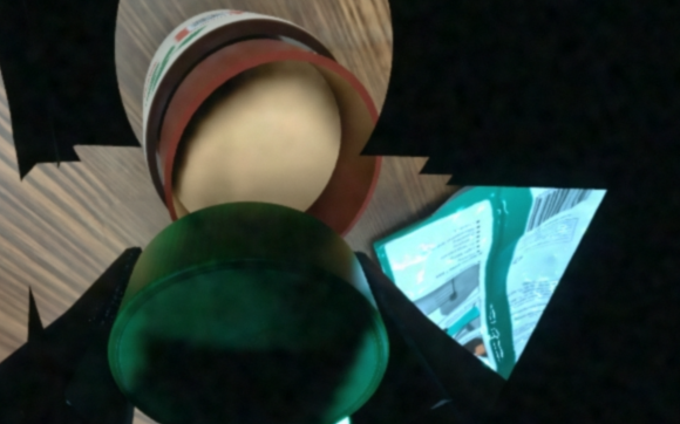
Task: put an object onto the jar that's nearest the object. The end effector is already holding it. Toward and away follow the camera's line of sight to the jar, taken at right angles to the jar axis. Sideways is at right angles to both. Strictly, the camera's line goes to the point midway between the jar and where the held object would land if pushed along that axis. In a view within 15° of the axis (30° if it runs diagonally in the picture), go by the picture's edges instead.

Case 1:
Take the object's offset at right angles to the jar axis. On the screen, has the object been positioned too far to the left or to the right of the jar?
It has been positioned too far to the left.
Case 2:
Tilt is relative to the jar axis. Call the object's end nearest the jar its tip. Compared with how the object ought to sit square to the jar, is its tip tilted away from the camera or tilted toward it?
Away from the camera
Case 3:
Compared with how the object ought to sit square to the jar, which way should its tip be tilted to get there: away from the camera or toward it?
Toward it
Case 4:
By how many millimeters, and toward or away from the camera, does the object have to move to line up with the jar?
25 mm toward the camera.
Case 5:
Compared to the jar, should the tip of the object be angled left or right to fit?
Left.
